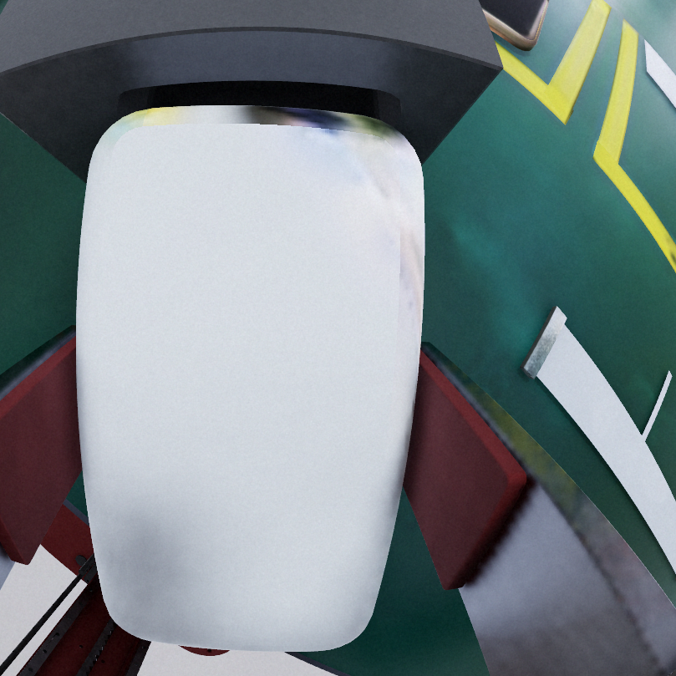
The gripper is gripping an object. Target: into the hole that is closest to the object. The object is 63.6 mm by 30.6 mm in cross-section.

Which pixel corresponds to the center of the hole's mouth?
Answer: (257, 121)
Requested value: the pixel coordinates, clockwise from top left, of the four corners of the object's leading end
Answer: (123, 105), (394, 114), (362, 161), (155, 153)
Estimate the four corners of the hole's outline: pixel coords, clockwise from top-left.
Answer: (104, 93), (411, 95), (375, 159), (147, 155)
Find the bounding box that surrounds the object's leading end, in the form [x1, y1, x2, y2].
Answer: [123, 105, 394, 161]
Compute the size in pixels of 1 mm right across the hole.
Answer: 4.2
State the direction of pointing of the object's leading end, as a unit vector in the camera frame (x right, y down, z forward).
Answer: [0.05, -0.99, -0.11]
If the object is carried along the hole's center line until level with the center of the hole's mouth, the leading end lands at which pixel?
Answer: (259, 101)
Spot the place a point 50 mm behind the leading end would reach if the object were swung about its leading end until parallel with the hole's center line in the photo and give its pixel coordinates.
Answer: (247, 368)
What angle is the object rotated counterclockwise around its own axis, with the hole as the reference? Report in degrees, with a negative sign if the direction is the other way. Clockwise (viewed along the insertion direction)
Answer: -2
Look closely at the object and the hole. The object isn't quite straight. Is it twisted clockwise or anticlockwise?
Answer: clockwise
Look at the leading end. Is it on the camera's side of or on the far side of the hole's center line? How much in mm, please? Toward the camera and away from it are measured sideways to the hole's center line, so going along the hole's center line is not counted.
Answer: camera's side, 8 mm
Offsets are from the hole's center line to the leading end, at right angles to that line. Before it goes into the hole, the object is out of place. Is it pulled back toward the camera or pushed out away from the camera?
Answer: Pulled back
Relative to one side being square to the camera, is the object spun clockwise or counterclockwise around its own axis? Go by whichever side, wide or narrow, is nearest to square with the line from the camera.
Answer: counterclockwise
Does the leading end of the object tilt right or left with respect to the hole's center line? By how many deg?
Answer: 0 degrees
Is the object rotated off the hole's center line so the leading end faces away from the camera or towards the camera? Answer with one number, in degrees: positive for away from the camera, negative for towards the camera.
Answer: -4
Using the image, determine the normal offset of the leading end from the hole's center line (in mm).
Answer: 8 mm
